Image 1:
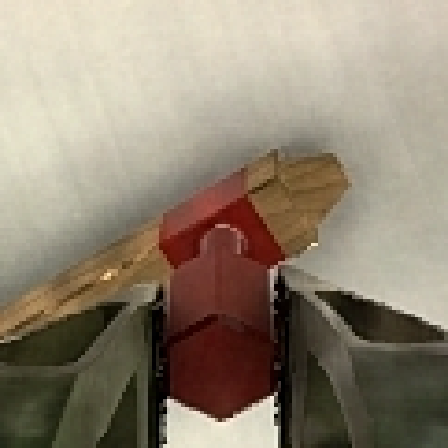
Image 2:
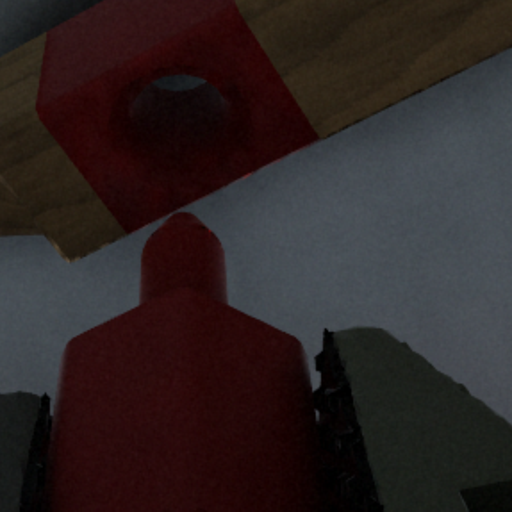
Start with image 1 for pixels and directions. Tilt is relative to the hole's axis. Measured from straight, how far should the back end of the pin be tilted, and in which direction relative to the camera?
4°, toward the camera

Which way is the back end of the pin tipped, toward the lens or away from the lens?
Away from the lens

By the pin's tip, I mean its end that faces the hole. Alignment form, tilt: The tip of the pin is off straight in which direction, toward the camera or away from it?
The tip is off straight by 4° toward the camera.

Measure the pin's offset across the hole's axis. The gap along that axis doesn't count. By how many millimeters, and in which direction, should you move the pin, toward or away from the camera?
6.8 mm away from the camera

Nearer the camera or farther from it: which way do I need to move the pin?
Farther from it.

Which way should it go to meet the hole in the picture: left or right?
Right
